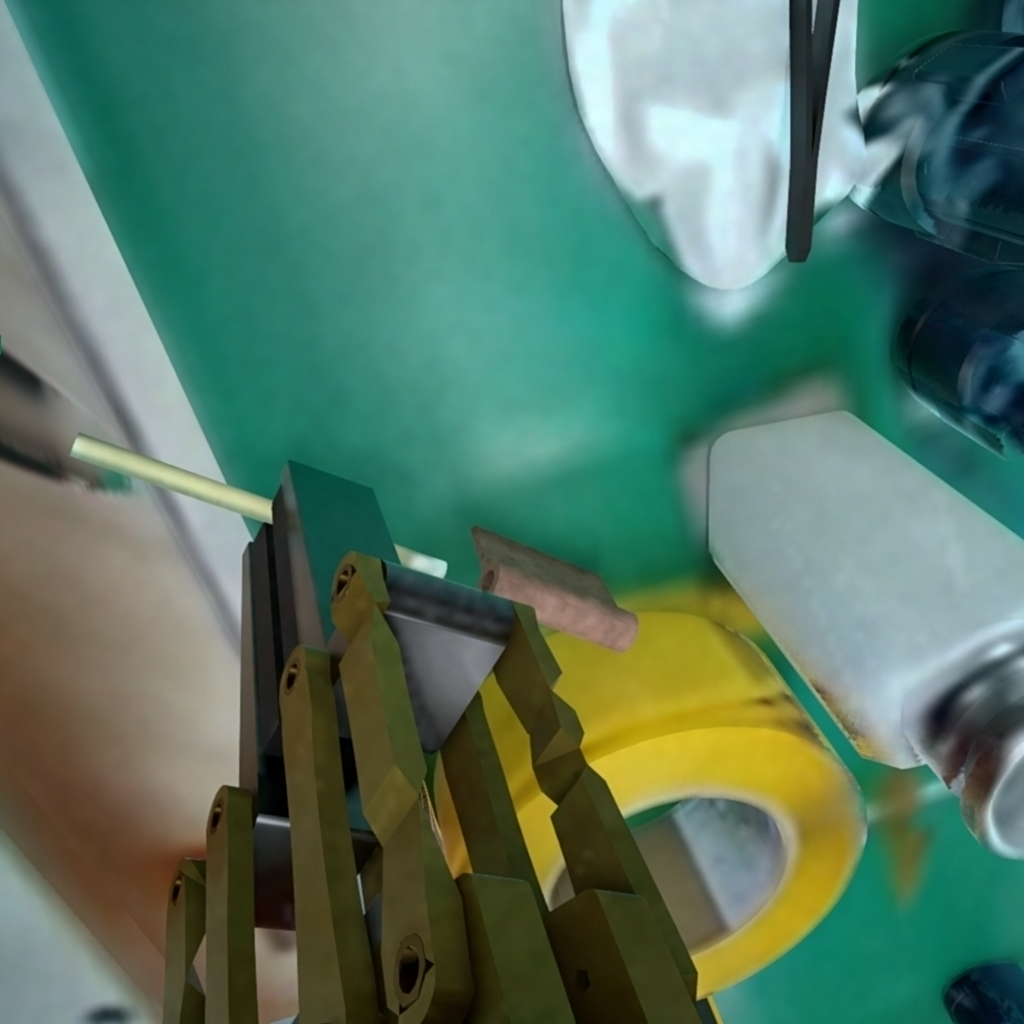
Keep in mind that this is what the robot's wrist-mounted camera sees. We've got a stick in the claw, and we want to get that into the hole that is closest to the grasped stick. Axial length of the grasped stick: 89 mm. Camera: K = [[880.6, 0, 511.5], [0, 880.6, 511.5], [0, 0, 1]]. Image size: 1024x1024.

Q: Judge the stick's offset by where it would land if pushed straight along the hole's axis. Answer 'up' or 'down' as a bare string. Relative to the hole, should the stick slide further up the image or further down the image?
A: up
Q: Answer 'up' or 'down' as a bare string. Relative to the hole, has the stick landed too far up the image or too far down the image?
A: down
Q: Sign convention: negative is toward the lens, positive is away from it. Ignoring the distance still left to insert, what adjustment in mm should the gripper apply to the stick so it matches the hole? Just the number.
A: 2.7
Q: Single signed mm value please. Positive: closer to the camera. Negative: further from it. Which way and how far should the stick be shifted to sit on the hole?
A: -2.7
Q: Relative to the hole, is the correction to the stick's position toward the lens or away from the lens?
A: Away from the lens
